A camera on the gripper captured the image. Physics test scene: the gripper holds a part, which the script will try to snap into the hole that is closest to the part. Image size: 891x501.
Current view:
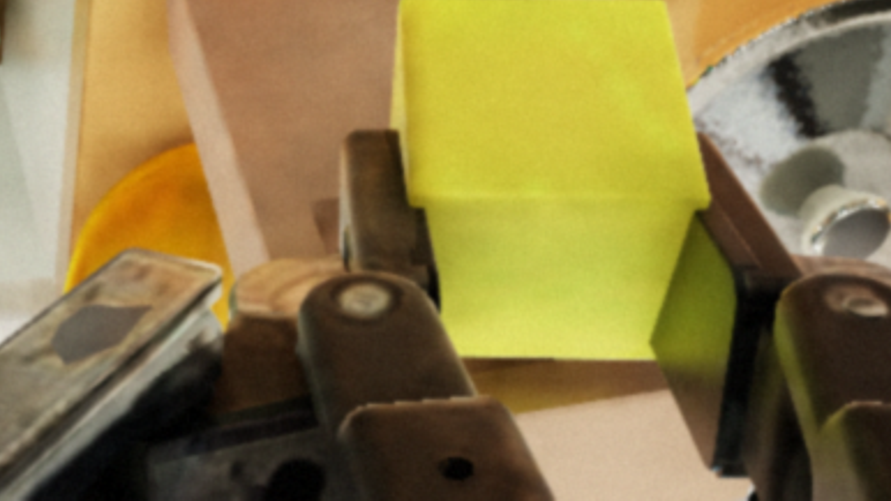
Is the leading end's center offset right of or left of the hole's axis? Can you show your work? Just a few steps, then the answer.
Leading end at (514,256), hole at (470,269)
Gap along the axis ≈ 7.8 mm
Pushed straight in, it lands at (507,303)
Its miss has a component of 40.8 px right
Scale that way ≈ 8.15 px/mm
Offset = 40.8 / 8.15 = 5.0 mm
So: Right
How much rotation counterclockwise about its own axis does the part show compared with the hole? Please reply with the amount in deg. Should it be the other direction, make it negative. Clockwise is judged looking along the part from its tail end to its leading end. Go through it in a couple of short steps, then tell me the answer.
Across its leading end, its midline runs from (390,254) to (639,258)
Matched to the hole, that would run from (394,278) to (631,234)
So it's rolled about 14° clockwise
So: -14
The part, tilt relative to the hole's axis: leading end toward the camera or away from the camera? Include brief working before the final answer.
If it were straight, the part would be seen about 48° from end-on
It's seen about 37° from end-on
Its tail end leans 48 - 37 = 11° toward the camera, so its leading end points away from the camera
So: Away
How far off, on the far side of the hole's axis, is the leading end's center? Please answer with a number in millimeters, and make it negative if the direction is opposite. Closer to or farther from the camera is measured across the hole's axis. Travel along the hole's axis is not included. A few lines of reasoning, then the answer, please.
Leading end at (514,256), hole at (470,269)
Gap along the axis ≈ 7.8 mm
Pushed straight in, it lands at (507,303)
Its miss has a component of 28.1 px toward the camera
Scale that way ≈ 5.53 px/mm
Offset = 28.1 / 5.53 = 5.1 mm
So: -5.1
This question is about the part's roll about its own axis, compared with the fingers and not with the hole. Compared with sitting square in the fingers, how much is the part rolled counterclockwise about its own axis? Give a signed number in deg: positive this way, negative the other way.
-1
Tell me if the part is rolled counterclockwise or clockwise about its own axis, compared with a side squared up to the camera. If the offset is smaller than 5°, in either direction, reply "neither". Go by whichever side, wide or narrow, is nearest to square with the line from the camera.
Counterclockwise
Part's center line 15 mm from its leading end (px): (529,177)
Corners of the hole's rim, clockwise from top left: (307,201), (550,168), (654,344), (376,388)
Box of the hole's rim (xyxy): [307, 168, 654, 388]
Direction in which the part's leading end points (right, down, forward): [0.03, 0.68, 0.73]
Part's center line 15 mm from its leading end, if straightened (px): (528,159)
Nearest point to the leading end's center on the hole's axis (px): (476,222)
